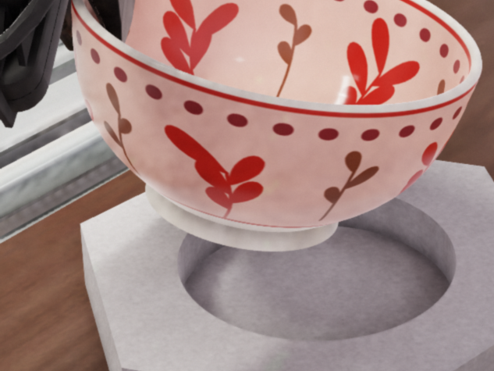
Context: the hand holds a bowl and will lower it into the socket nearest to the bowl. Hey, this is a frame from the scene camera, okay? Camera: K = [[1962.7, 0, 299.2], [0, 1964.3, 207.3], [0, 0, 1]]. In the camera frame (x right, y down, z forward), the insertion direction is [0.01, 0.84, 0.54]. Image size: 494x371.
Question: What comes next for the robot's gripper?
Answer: Swing the bowl's rear end 11.5° left and 5.9° closer to the camera, pivoting on its leading end. Move the bowl 21 mm right and 6 mm closer to the camera. Then guide it straight in.
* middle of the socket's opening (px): [316, 257]
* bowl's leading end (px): [242, 203]
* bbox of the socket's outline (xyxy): [177, 184, 456, 340]
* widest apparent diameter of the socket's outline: 278 px
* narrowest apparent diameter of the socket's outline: 156 px
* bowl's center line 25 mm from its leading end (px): [258, 123]
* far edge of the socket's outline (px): [313, 184]
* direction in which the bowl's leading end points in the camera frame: [-0.19, 0.88, 0.44]
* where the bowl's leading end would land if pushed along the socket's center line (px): [243, 247]
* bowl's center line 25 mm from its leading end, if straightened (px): [240, 126]
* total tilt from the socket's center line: 13.0°
